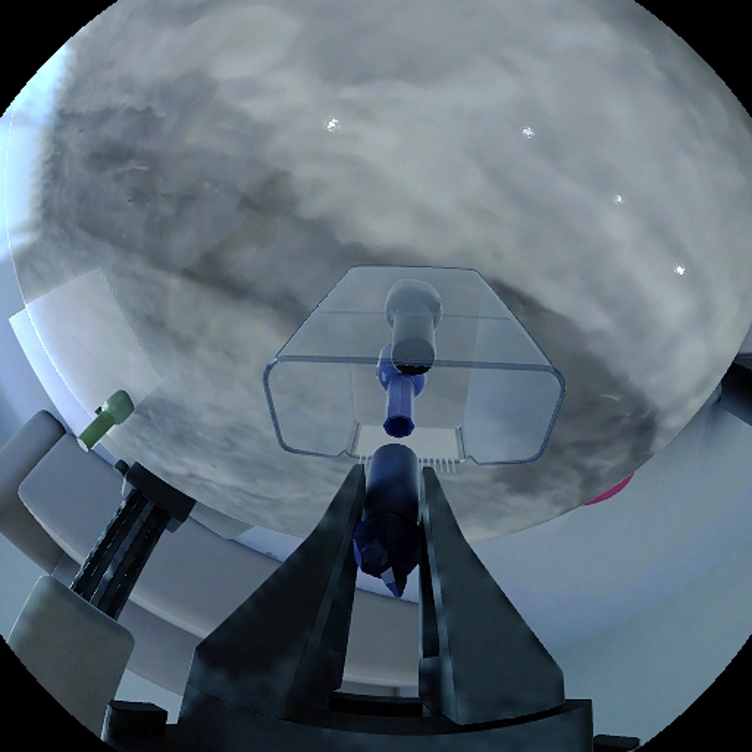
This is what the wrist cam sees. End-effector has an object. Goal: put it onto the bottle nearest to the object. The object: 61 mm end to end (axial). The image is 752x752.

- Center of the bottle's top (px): (398, 426)
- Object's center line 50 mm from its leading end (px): (386, 553)
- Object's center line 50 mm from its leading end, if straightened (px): (384, 571)
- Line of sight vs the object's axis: 34°

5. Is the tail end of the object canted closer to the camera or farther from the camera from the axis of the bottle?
Closer

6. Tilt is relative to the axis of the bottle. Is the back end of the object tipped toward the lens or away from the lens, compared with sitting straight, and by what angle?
Toward the lens, 14°
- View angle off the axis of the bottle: 41°
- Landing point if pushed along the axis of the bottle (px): (398, 422)
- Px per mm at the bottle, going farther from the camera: 1.5

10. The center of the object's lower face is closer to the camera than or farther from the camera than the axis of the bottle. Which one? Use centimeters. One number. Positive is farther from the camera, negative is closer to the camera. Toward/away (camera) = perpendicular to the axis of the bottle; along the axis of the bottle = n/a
-0.30
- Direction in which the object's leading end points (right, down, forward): [0.10, -0.30, 0.95]
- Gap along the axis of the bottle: 2.79 cm
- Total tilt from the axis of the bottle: 14°
